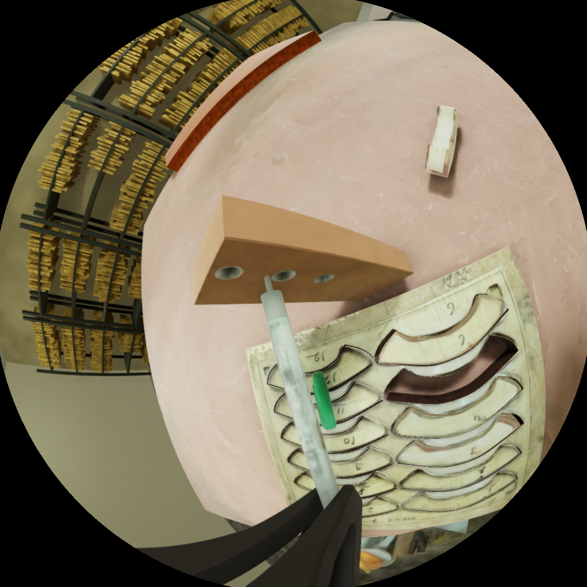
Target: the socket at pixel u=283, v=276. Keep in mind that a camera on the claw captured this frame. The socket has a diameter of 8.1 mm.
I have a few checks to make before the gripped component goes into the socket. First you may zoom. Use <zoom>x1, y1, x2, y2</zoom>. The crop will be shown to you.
<zoom>200, 220, 330, 350</zoom>
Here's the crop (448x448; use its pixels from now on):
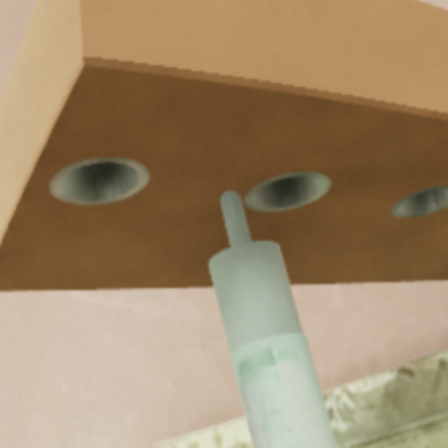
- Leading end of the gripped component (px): [228, 191]
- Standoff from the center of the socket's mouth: 1.9 mm
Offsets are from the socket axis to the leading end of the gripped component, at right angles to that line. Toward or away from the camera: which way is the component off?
Toward the camera
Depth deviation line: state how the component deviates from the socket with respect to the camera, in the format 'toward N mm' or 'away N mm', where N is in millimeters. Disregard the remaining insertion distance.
toward 8.0 mm
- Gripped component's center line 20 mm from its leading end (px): [276, 381]
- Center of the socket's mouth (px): [287, 192]
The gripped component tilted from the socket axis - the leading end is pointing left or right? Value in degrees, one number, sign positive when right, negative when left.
-2.2
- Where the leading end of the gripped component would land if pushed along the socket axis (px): [225, 175]
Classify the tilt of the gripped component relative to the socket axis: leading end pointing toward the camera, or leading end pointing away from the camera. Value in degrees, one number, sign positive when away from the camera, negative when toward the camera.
-0.2
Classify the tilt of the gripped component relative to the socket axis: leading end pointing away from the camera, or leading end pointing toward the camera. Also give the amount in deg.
Toward, 0.2°
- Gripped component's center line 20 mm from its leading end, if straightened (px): [268, 383]
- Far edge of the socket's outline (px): [289, 206]
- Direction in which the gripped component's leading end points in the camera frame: [-0.26, -0.91, 0.31]
